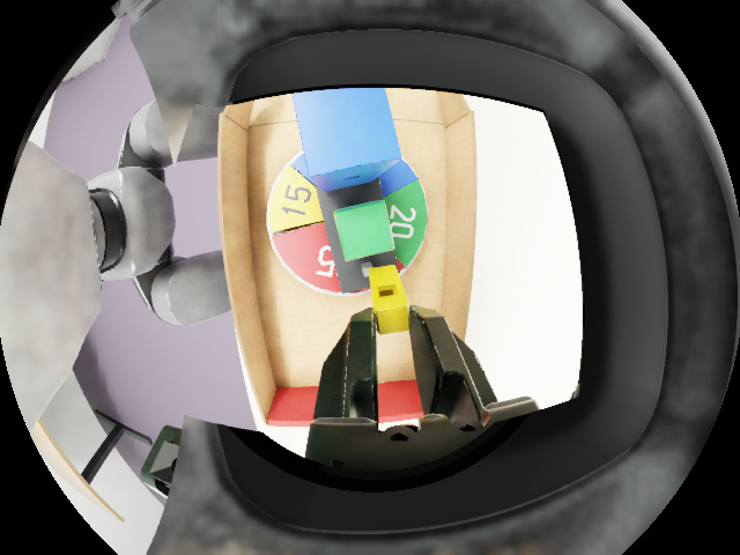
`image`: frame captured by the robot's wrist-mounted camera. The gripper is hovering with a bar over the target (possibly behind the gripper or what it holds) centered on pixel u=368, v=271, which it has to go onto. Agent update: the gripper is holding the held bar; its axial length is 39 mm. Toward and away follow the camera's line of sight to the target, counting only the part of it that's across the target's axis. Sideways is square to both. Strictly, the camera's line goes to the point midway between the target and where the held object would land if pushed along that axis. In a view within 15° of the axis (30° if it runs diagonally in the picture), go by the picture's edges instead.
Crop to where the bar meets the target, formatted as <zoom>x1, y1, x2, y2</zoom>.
<zoom>300, 230, 420, 350</zoom>
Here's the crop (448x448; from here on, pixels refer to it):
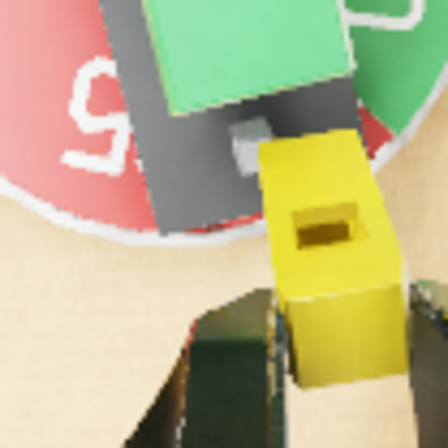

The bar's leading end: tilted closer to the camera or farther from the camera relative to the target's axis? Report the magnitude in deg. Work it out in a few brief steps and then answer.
Leading end at [312, 180]
30 mm back along its center line: [340, 295]
If it were straight, that would be at [355, 253]
The difference has a component of 31.9 px farther from the camera
At about 8.06 px/mm, that's 31.9 / 8.06 = 4.0 mm
Its rear end leans asin(4.0 / 30) = 8° that way, so its leading end points closer to the camera
Final answer: 8° closer

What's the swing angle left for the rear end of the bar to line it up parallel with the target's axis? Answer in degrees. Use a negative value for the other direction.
-7

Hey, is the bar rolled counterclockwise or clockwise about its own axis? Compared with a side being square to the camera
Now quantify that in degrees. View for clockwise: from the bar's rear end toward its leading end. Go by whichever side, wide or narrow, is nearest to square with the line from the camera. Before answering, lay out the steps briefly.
Across its leading end, its midline runs from [263, 188] to [361, 172]
Square to the camera, that would run from [264, 191] to [360, 168]
So it's rolled about 5° clockwise
Final answer: 5° clockwise

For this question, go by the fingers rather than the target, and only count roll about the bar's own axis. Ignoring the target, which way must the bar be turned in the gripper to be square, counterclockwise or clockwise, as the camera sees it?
It must be turned clockwise in the gripper.

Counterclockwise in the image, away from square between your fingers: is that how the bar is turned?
Yes
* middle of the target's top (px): [258, 155]
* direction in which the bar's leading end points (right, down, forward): [-0.06, -0.43, 0.90]
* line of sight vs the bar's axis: 27°
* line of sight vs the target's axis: 16°
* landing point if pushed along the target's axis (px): [290, 142]
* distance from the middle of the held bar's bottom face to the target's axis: 5.7 mm
